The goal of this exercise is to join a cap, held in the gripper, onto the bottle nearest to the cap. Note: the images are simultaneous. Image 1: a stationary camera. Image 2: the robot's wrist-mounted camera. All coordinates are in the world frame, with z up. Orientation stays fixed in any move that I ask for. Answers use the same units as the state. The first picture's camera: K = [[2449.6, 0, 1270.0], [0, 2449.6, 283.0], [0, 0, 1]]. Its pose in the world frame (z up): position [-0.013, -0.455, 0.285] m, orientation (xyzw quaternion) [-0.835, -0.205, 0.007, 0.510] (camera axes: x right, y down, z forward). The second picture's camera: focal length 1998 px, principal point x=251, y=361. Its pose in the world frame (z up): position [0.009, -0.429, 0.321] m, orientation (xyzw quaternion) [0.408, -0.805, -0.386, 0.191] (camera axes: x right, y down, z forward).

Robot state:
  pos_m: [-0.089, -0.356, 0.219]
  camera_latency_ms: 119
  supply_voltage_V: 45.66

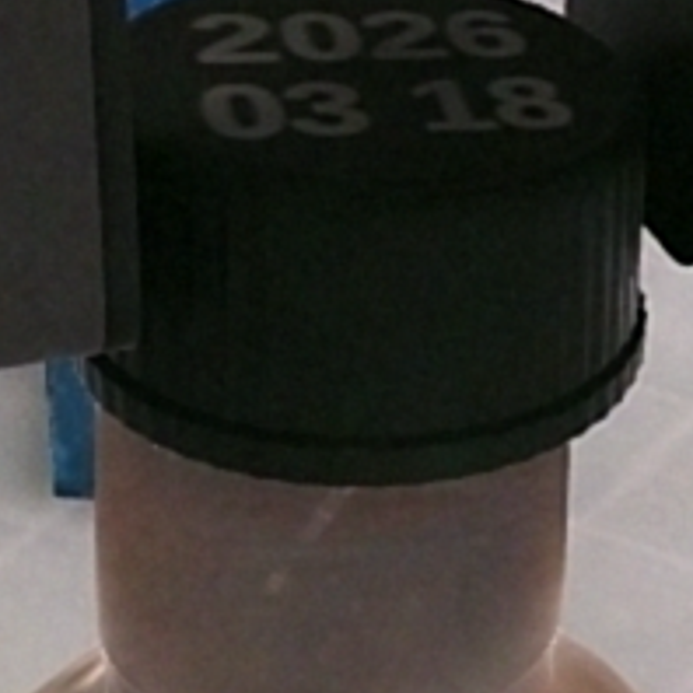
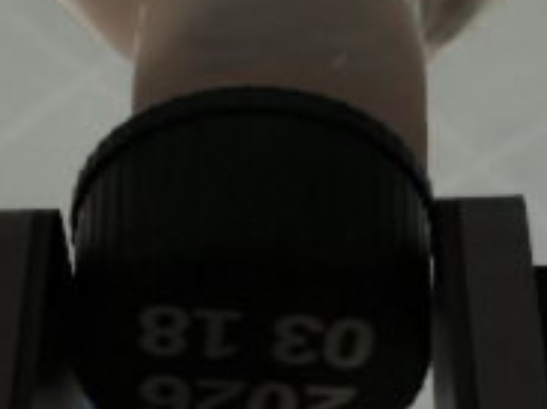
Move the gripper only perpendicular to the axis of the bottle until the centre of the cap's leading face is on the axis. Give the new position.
[-0.088, -0.359, 0.219]
